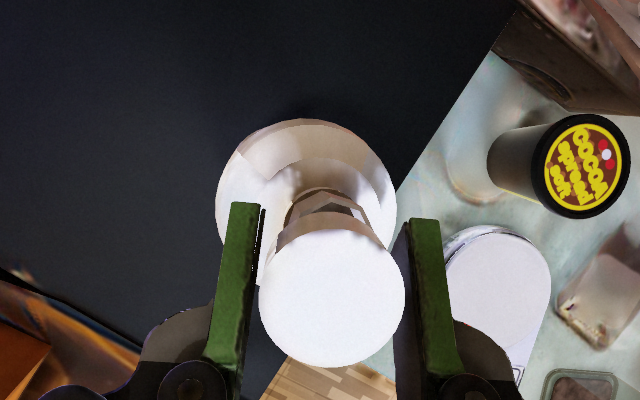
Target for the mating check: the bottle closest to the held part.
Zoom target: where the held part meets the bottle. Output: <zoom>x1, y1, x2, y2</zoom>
<zoom>160, 130, 420, 390</zoom>
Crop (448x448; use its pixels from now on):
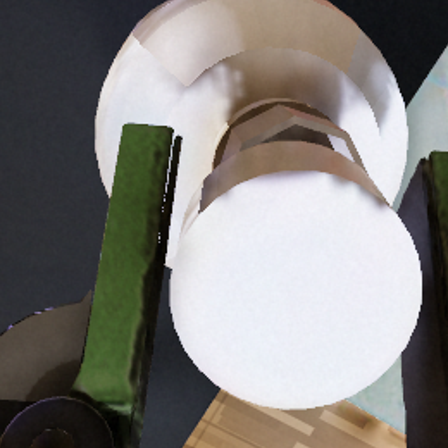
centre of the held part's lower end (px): (287, 245)
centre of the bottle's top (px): (298, 191)
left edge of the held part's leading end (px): (179, 246)
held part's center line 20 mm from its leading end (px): (298, 298)
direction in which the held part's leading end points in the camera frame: [-0.05, -0.18, 0.98]
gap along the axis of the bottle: 22.1 mm
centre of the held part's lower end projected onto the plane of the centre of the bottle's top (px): (264, 209)
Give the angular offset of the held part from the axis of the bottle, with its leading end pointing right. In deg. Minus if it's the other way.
+7
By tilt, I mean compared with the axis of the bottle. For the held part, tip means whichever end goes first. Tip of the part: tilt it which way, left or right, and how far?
7° to the left
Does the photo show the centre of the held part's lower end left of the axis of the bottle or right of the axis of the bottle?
left
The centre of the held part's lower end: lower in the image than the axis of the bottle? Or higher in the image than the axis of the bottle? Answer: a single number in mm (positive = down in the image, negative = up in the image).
+3.1
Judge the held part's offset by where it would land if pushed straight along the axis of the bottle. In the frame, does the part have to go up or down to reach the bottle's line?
It has to go up in the frame.
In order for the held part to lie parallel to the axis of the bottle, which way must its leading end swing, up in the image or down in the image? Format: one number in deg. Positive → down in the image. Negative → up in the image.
+2
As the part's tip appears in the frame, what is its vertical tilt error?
Tip tilted up
